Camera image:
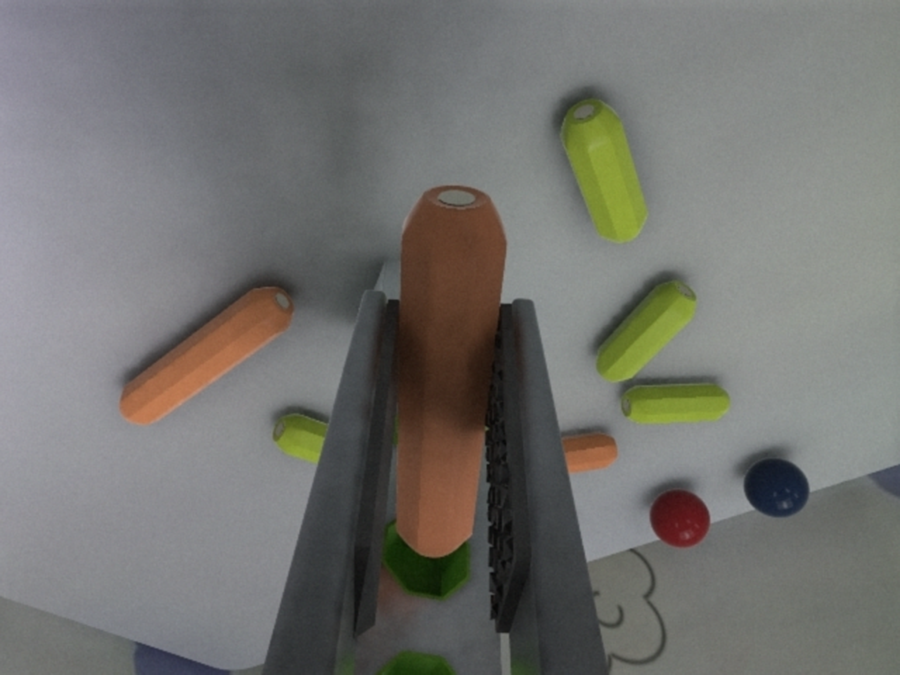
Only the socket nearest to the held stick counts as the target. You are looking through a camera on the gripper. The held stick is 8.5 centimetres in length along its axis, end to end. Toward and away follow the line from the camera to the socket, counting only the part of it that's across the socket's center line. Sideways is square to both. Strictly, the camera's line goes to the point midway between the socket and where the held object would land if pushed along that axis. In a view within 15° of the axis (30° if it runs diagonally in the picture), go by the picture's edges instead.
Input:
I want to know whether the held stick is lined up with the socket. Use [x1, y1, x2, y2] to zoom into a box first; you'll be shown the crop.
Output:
[290, 240, 640, 590]
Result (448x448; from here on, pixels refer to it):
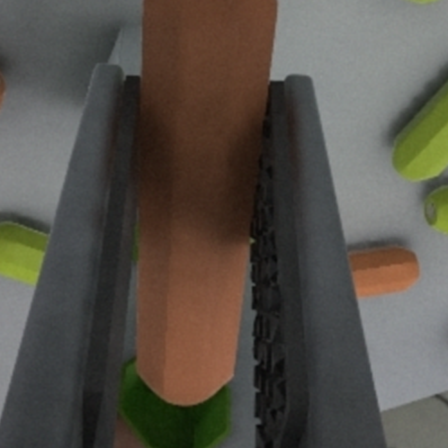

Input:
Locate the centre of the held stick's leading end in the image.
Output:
[183, 380]

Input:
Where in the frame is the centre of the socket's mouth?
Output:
[175, 399]

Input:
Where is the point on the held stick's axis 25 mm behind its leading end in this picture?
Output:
[190, 283]

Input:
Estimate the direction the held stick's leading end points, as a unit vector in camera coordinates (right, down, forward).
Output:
[-0.06, 0.82, 0.57]

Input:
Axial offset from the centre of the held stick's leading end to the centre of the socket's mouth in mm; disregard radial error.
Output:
4.1 mm

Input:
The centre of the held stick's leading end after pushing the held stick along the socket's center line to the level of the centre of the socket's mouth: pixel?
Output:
[176, 391]

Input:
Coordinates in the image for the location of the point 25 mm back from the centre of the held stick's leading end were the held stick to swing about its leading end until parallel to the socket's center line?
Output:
[236, 308]

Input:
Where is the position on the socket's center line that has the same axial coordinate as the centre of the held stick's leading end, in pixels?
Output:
[183, 388]

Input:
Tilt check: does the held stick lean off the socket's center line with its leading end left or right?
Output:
right

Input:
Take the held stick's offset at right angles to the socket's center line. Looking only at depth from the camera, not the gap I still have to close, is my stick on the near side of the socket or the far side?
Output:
It's on the far side.

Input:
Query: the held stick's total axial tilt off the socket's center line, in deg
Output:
20
